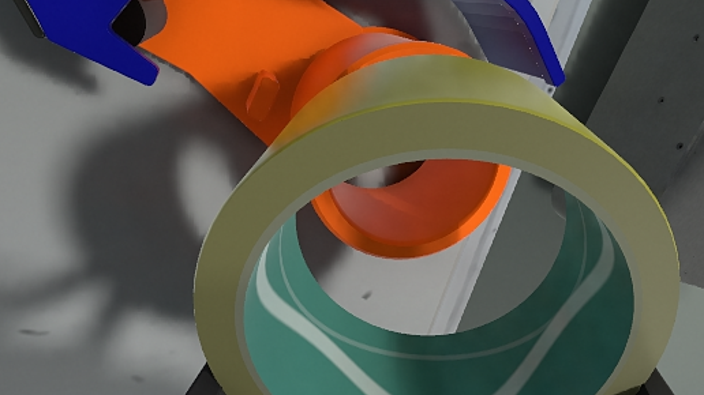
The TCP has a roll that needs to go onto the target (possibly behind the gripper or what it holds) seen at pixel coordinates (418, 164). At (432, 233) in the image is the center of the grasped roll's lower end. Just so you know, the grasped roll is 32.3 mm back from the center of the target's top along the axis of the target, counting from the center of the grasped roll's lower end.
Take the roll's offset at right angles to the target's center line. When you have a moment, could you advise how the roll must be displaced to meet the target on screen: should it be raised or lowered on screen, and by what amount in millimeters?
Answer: Raised, 9 mm

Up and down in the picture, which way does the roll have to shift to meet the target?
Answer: Up

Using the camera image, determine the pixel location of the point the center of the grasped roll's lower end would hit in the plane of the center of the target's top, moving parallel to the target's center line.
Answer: (399, 192)

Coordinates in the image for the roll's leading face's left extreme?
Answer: (263, 236)

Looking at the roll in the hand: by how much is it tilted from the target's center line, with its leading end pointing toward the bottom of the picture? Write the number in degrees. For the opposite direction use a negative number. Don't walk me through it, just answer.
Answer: -1

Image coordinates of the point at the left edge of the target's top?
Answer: (305, 178)

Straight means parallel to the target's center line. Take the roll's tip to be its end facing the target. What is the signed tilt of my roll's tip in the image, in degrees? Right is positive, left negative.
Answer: 18°

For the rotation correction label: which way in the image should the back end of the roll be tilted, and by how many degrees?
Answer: Right, 18°
